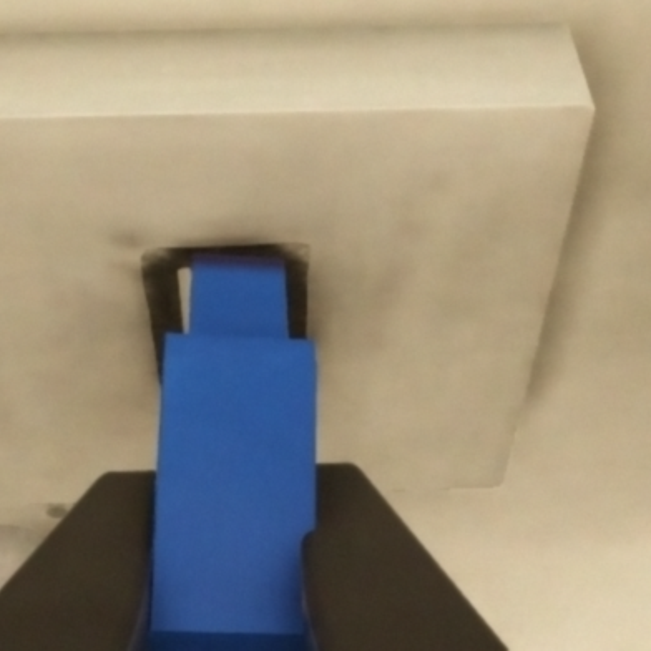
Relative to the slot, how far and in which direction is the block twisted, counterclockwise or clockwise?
It's twisted 6° clockwise.
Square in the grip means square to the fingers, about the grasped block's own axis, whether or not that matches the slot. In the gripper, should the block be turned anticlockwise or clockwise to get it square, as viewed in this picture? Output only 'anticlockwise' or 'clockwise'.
anticlockwise
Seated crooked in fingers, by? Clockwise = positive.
+6°
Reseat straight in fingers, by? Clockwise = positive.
-6°
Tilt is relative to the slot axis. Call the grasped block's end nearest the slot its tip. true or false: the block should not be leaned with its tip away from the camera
true
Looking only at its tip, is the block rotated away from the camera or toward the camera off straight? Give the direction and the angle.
Away from the camera, 12°
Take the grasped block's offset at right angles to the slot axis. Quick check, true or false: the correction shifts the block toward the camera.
False
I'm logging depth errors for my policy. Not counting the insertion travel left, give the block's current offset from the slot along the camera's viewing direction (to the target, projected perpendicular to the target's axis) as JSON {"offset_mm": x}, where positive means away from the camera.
{"offset_mm": -5}
